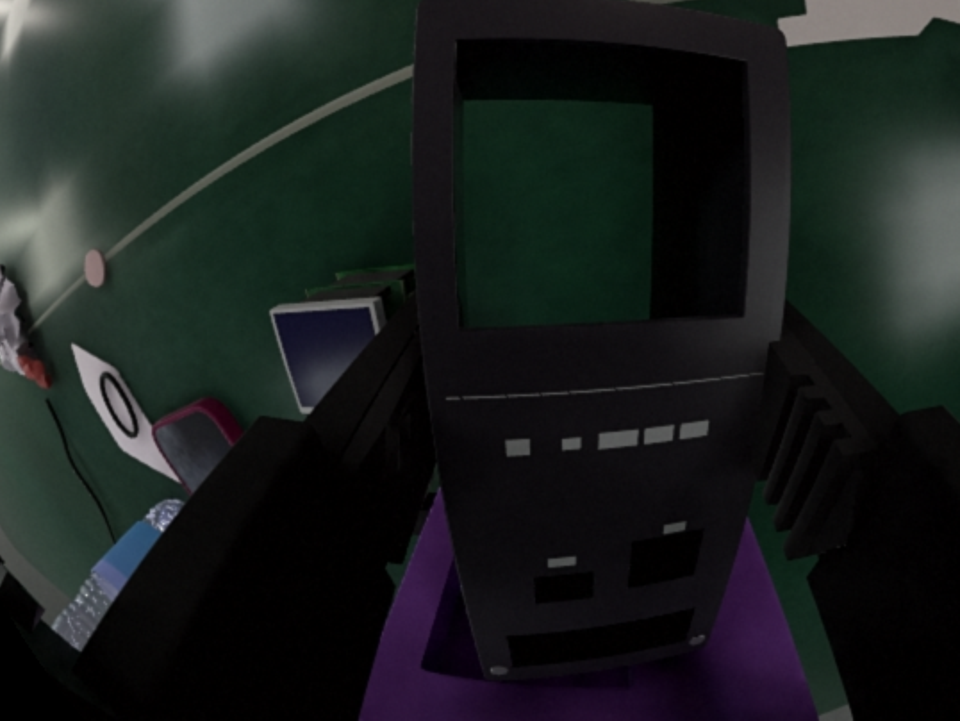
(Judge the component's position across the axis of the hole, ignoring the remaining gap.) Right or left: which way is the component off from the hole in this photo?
It's off to the right.

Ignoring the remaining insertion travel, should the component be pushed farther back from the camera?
Yes.

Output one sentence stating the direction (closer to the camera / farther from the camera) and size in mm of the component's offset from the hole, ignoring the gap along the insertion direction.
The component is 0.8 mm closer to the camera.

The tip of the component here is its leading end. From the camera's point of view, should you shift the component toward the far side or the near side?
The far side

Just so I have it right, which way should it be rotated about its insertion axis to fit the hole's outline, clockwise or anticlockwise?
Clockwise

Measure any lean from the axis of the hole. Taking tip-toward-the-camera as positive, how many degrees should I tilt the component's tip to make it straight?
-5 degrees

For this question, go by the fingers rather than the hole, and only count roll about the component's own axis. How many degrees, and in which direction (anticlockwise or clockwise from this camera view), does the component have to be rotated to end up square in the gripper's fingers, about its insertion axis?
10°, clockwise

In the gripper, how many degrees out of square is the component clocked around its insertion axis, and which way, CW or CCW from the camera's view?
10° CCW
